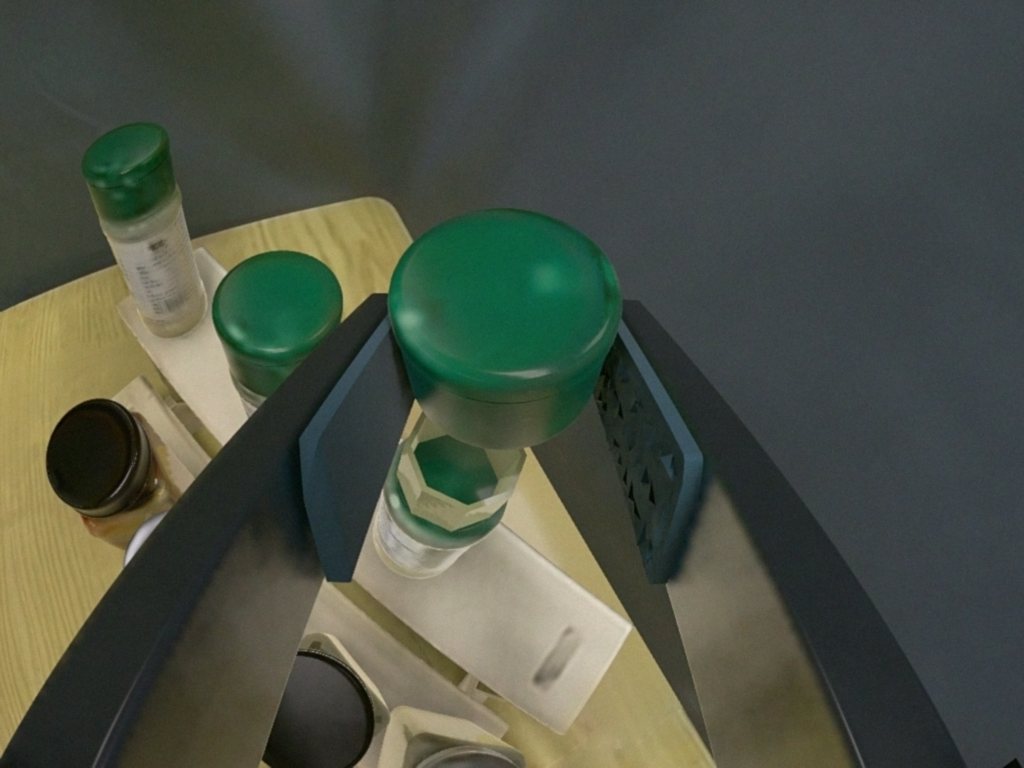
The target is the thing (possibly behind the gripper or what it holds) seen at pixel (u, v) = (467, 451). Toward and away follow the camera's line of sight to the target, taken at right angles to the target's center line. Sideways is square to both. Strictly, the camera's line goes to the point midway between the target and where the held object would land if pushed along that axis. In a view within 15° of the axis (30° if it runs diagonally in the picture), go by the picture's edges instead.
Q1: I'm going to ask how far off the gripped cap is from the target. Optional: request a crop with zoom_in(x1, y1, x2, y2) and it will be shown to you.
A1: zoom_in(320, 240, 670, 590)
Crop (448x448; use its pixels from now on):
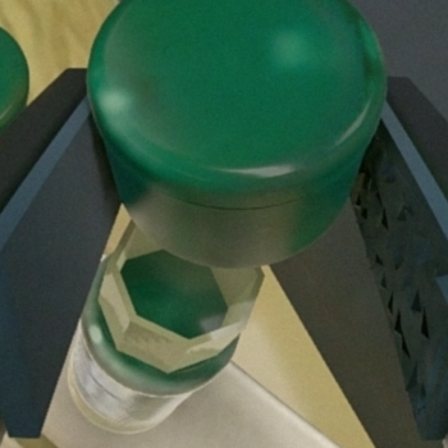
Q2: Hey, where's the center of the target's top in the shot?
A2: (188, 270)
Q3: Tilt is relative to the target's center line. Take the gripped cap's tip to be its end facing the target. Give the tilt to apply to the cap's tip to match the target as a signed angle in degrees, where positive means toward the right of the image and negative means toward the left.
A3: -13.2°
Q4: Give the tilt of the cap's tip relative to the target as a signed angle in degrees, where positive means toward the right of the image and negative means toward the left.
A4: +13.2°
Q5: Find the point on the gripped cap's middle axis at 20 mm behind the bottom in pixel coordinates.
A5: (237, 69)
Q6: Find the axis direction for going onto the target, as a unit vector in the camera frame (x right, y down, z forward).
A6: [-0.29, 0.48, 0.82]
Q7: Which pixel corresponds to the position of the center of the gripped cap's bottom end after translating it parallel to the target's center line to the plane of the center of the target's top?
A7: (188, 243)
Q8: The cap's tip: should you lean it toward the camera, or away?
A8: toward
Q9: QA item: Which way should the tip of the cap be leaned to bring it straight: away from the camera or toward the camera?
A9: The tip should be leaned 7.1° toward the camera.
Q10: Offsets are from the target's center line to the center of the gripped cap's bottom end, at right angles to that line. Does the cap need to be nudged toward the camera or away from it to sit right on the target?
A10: Toward it
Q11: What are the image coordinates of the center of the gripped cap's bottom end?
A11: (234, 158)
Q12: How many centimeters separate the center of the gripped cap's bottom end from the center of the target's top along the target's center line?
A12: 3.0 cm
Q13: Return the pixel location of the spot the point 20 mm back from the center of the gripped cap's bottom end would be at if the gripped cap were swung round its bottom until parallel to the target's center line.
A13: (280, 71)
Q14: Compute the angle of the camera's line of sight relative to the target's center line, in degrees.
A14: 25.2°
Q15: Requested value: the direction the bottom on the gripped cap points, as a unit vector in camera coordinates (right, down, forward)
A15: [-0.03, 0.49, 0.87]
